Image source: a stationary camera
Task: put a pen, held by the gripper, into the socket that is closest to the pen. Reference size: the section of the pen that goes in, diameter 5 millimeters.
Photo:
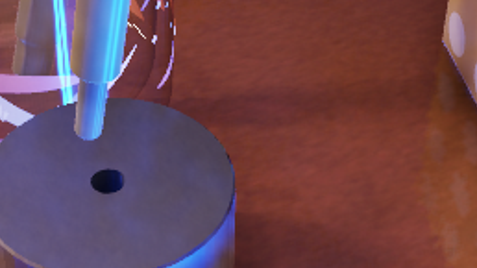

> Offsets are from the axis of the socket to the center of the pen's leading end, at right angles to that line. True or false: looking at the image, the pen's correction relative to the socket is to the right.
True

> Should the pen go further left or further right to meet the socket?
right

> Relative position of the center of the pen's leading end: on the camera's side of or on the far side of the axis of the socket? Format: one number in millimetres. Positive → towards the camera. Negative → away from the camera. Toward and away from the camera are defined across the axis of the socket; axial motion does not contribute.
6

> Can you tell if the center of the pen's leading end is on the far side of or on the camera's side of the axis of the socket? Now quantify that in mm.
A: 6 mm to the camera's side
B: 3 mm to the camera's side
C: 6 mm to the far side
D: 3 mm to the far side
A

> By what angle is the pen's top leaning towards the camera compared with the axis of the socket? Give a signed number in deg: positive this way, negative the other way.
-3

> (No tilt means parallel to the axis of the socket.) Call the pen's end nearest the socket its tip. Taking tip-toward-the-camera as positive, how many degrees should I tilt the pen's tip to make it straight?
-3 degrees

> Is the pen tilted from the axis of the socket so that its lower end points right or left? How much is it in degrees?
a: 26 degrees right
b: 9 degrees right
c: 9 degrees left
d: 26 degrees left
c

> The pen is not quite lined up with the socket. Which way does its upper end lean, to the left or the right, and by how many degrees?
To the right, 9°

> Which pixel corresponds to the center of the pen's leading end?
(87, 132)

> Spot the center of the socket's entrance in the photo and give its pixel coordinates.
(108, 181)

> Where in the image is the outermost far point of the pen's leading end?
(87, 123)

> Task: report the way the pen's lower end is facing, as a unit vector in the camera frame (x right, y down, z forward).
[-0.20, 0.73, 0.65]

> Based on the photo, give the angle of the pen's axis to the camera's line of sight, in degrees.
50

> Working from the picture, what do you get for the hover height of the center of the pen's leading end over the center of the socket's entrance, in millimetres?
19

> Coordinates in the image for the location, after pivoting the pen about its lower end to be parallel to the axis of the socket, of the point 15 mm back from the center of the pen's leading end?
(82, 68)

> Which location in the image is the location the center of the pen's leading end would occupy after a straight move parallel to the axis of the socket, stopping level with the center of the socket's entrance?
(94, 205)
